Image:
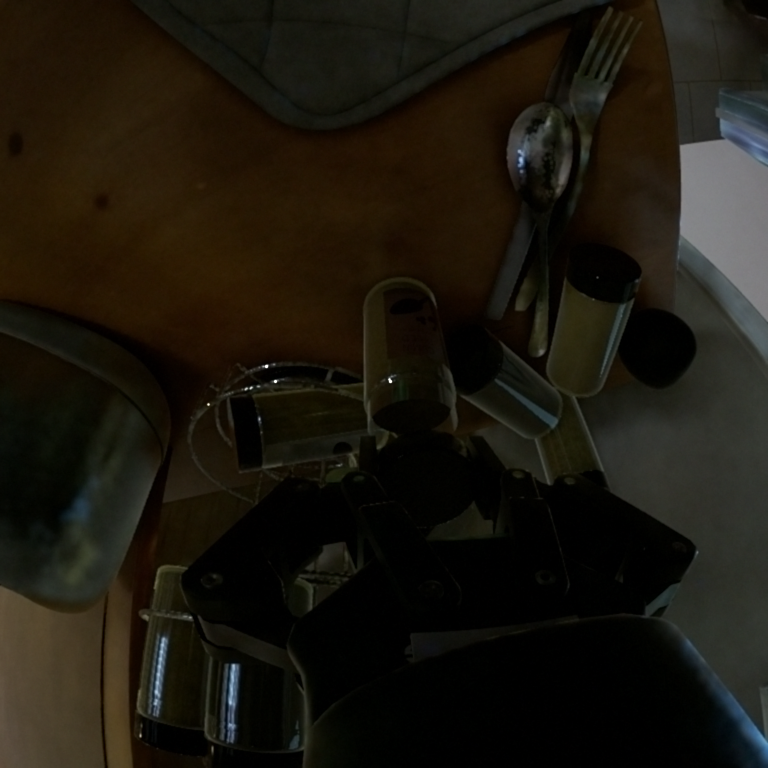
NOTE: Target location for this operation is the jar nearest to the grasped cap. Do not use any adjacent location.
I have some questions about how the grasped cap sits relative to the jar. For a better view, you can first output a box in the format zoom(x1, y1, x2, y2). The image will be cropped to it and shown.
zoom(320, 360, 500, 540)
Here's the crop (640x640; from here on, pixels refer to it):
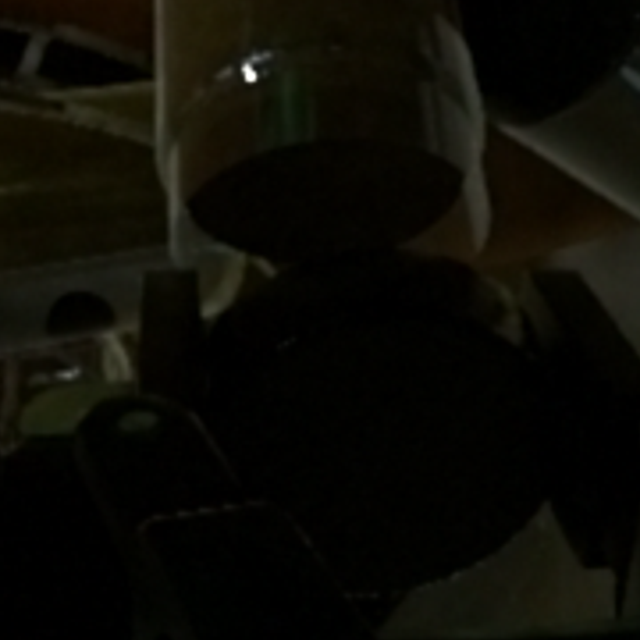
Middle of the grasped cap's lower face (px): (367, 396)
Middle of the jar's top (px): (324, 182)
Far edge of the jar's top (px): (334, 263)
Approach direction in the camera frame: [-0.04, -0.75, 0.66]
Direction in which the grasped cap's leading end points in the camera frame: [-0.03, -0.44, 0.90]
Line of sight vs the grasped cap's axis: 39.8°
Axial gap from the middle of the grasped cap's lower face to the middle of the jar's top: 26.9 mm
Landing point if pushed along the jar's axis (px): (347, 219)
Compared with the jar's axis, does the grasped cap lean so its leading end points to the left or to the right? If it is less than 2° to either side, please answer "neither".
Left
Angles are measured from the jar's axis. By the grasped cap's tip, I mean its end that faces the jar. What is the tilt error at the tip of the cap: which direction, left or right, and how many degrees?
Left, 2.6°
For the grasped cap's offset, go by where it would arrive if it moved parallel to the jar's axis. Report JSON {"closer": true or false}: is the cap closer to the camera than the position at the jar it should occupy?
{"closer": false}
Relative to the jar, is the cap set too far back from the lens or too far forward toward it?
Too far back from the lens, 8.5 mm.
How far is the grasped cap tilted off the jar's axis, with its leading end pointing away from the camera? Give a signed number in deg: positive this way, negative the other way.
22.2
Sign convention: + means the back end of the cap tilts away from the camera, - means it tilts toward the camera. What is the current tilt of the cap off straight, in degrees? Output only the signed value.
-22.2
